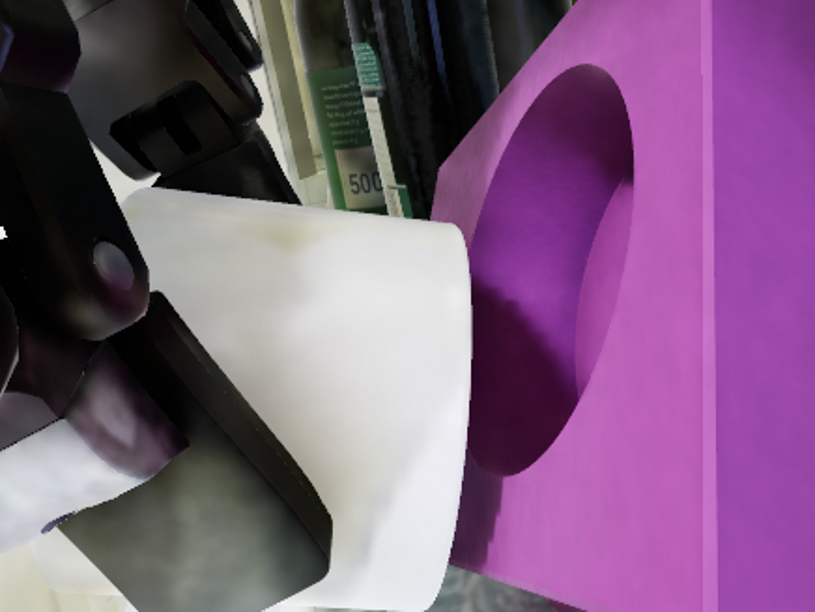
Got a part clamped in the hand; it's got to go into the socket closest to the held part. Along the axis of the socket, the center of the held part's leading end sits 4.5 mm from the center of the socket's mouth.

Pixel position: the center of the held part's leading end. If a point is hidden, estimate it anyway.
(439, 403)

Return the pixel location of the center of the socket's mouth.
(526, 259)

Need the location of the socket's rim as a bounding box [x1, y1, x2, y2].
[455, 63, 634, 476]

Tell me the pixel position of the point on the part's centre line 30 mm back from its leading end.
(248, 385)

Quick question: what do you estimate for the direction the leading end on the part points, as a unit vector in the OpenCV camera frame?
[0.98, 0.13, 0.12]

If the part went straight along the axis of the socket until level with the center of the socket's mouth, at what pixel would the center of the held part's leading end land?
(465, 408)

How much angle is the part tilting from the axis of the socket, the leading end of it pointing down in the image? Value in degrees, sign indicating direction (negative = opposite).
-7

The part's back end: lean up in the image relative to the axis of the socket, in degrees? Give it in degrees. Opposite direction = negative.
-7

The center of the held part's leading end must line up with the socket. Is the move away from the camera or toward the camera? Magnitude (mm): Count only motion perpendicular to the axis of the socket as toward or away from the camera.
Toward, 13.5 mm

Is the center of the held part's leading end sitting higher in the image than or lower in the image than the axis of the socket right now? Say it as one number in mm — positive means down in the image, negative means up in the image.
+24.1

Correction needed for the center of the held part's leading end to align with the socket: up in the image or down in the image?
Up

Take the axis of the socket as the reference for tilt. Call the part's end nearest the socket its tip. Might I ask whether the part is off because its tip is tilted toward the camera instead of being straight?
Yes

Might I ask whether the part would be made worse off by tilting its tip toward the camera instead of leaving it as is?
Yes
